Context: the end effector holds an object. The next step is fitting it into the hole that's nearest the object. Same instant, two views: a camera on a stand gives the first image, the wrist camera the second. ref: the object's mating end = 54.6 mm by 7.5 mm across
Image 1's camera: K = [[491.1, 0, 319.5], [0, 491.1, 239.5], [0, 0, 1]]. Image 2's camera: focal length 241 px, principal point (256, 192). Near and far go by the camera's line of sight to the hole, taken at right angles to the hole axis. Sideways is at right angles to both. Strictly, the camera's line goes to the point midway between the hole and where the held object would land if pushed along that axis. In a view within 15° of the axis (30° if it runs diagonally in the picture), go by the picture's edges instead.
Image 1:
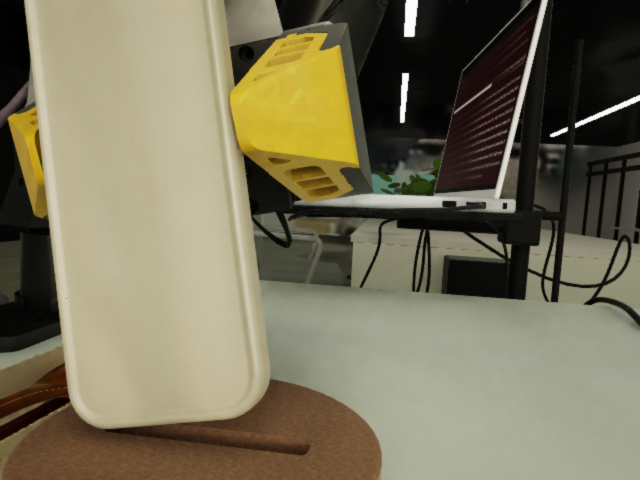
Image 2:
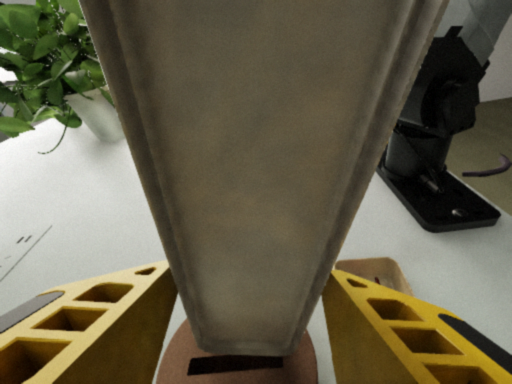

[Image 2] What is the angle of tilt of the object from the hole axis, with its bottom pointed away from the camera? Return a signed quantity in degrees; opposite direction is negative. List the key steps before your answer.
Bottom at (247, 348)
50 mm back along its center line: (249, 310)
If it were straight, that would be at (227, 301)
The difference has a component of 17.4 px closer to the camera
At about 1.97 px/mm, that's 17.4 / 1.97 = 8.8 mm
Its tail end leans asin(8.8 / 50) = 10° that way, so its bottom points farther from the camera
Answer: 10

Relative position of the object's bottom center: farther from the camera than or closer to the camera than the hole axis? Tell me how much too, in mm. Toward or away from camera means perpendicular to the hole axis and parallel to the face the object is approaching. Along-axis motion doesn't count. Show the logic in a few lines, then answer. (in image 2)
Image 2: bottom at (247, 348), hole at (234, 362)
Image 1: bottom at (171, 423), hole at (207, 435)
Let g be the gap along the axis, d the offset away from image 2's camera, and s the offset to the right in image 2
s ≈ 9.6 mm
In image 2 it looks 1.6 mm out along the axis: 0.4 g + 0.91 d - 0.06 s = 1.6
In image 1 it looks 3.4 mm out along the axis: 0.9 g - 0.44 d - 0.08 s = 3.4
Solving: g = 4.8 mm, d = 0.3 mm
Answer: 0.3 mm farther

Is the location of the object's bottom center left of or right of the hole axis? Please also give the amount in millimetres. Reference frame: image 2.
9.6 mm right

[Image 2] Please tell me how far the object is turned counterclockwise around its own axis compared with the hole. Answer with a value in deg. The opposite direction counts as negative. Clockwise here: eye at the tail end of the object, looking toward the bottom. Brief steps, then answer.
Across its bottom, its midline runs from (210, 346) to (283, 349)
Matched to the hole, that would run from (210, 348) to (283, 347)
So it's rolled about 3° clockwise
Answer: -3

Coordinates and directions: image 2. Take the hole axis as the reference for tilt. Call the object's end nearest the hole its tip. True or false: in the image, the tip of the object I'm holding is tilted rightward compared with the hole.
False

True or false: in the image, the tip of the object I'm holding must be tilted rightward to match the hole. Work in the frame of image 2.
True
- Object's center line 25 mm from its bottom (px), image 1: (160, 327)
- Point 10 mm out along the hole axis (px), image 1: (209, 399)
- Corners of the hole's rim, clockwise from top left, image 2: (189, 358), (281, 349), (283, 367), (186, 375)
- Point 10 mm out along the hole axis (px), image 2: (230, 355)
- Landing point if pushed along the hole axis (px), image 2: (248, 351)
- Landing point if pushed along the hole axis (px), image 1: (170, 440)
